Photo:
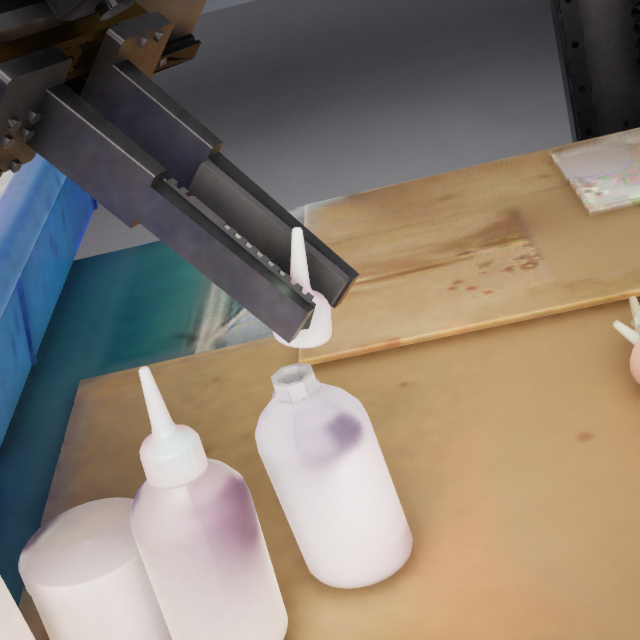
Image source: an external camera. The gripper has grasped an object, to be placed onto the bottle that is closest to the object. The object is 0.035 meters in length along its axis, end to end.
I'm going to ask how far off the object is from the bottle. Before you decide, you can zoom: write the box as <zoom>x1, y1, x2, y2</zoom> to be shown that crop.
<zoom>160, 200, 440, 480</zoom>
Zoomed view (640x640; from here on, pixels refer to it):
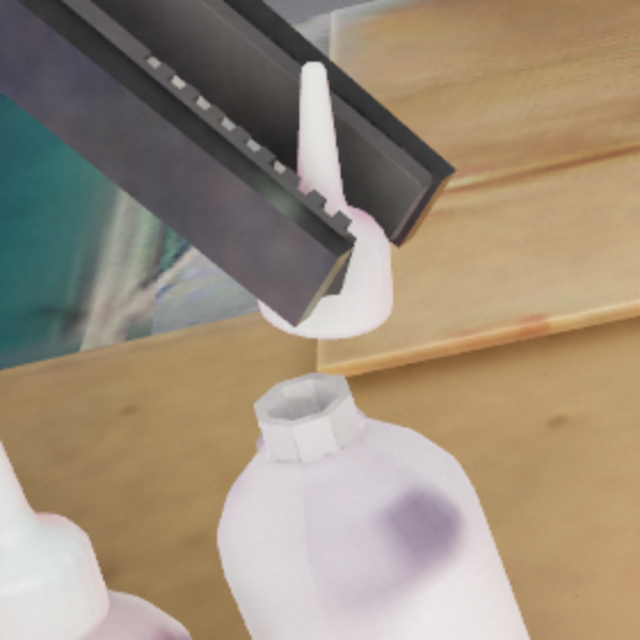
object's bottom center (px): (326, 308)
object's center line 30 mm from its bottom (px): (317, 99)
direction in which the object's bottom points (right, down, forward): [0.03, 0.83, 0.56]
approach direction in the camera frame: [0.24, 0.87, 0.43]
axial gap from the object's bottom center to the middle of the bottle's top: 8.7 mm
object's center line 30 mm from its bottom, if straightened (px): (265, 91)
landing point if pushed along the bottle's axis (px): (343, 368)
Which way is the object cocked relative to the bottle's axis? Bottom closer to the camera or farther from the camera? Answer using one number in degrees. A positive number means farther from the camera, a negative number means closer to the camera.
9
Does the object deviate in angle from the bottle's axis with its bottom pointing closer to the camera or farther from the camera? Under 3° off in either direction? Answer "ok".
farther
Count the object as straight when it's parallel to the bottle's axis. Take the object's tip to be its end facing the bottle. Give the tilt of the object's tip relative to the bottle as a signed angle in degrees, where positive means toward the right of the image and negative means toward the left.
-11°
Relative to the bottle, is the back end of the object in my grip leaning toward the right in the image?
Yes
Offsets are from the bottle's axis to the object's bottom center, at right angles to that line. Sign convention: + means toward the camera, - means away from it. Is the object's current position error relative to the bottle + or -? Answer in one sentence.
The error is -.
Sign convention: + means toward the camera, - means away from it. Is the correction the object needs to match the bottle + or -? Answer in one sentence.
The correction is +.
